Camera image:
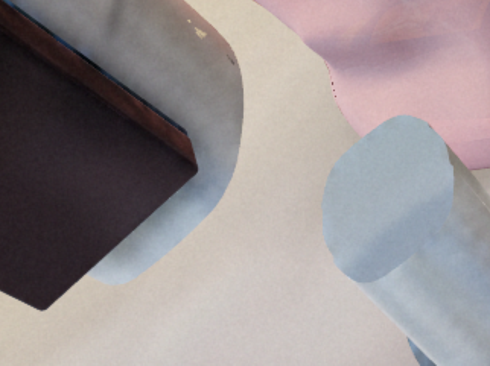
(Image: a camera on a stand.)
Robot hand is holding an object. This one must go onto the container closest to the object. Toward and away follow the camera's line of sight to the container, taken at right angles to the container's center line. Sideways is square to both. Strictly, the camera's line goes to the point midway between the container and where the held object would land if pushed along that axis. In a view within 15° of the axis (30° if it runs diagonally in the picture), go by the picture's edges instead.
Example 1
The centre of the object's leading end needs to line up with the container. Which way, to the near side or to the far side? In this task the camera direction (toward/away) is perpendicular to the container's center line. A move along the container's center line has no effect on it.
far side
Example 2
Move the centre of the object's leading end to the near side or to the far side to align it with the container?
far side
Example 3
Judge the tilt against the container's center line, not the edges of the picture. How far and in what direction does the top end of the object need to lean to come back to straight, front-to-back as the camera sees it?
12° away from the camera
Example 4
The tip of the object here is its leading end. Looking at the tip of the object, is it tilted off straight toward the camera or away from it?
Away
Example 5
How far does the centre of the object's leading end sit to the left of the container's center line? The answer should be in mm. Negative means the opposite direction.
17.6
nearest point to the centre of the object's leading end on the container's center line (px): (237, 30)
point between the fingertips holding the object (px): (110, 105)
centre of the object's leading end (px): (152, 133)
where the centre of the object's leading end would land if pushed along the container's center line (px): (323, 297)
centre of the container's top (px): (383, 188)
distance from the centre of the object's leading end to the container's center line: 20.3 mm
